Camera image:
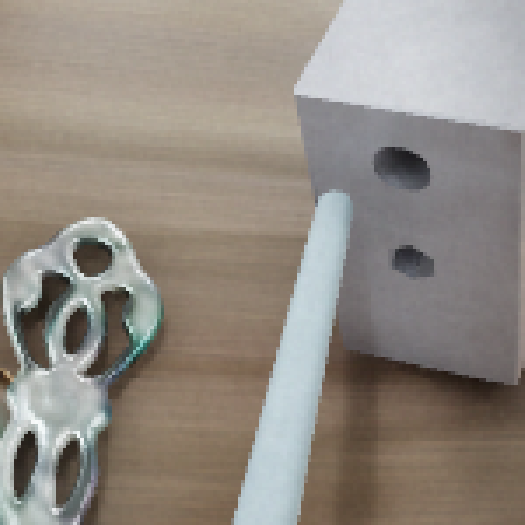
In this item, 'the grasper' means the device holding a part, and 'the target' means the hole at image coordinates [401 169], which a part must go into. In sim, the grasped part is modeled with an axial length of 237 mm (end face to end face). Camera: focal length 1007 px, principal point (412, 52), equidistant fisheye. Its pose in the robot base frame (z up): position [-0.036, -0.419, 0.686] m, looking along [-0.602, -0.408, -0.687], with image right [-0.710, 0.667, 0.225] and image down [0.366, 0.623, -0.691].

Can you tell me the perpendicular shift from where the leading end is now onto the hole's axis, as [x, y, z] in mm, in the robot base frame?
[-2.8, 5.0, 4.5]
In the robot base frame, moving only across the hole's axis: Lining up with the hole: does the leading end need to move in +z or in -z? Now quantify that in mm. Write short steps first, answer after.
Move right ≈ 5.3 mm, along [-0.49, 0.87, -0.07]
Move away from the camera ≈ -4.9 mm, along [0.03, -0.06, -1.00]
z: 5.3 × -0.07 + -4.9 × -1.0 = 4.5 mm
Answer: +z, 4.5 mm
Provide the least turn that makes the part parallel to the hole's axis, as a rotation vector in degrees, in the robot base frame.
[-9, 16, -9]
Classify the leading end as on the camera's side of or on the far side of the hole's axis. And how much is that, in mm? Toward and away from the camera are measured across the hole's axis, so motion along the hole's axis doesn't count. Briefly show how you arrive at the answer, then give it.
Leading end at (336, 201), hole at (401, 169)
Gap along the axis ≈ 4.6 mm
Pushed straight in, it lands at (350, 174)
Its miss has a component of 25.9 px away from the camera
Scale that way ≈ 5.34 px/mm
Offset = 25.9 / 5.34 = 4.9 mm
Answer: Far side, 4.9 mm
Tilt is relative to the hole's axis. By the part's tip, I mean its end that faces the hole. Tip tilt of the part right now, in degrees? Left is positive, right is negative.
+8°
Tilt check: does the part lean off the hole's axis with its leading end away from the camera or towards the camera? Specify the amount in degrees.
Away, 19°
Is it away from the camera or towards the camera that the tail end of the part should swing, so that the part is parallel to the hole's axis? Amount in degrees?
Away, 19°
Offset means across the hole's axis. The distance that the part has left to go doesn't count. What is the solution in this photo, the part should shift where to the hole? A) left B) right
B
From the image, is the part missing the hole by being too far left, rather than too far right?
Yes
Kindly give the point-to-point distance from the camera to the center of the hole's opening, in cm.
11.8 cm
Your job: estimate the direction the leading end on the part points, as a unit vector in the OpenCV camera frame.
[0.06, -0.42, 0.91]
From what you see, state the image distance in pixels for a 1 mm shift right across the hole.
8.6
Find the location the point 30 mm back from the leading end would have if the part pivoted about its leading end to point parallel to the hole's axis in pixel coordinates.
(235, 414)
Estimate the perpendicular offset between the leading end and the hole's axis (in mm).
7.2 mm
